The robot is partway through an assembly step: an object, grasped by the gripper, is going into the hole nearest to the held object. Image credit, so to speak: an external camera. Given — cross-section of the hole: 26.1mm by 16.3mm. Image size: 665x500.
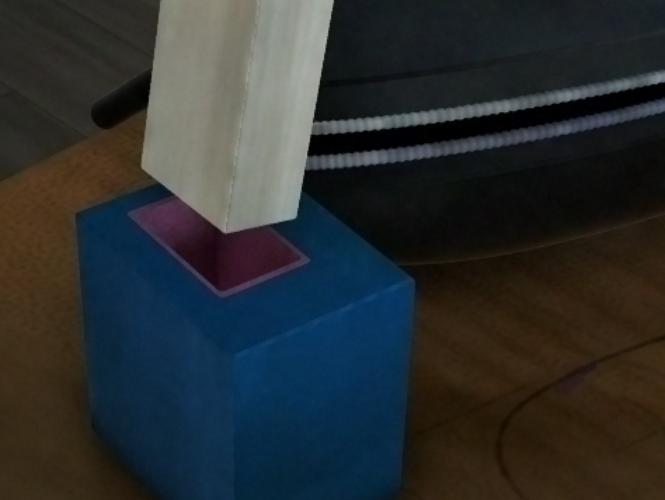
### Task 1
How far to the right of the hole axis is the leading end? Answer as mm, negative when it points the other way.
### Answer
0.1
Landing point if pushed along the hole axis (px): (218,236)
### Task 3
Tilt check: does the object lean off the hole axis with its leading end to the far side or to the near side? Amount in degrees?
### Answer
Near side, 7 degrees
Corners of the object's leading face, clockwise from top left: (138,168), (211,155), (297,219), (224,235)
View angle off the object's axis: 63 degrees
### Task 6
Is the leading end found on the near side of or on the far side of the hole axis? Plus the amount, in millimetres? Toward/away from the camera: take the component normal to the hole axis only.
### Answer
Far side, 0.1 mm
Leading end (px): (217,193)
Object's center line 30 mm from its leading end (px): (242,22)
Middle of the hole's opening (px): (217,236)
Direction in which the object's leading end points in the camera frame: [-0.19, 0.85, 0.50]
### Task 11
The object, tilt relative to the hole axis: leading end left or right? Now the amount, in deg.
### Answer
Left, 8 degrees
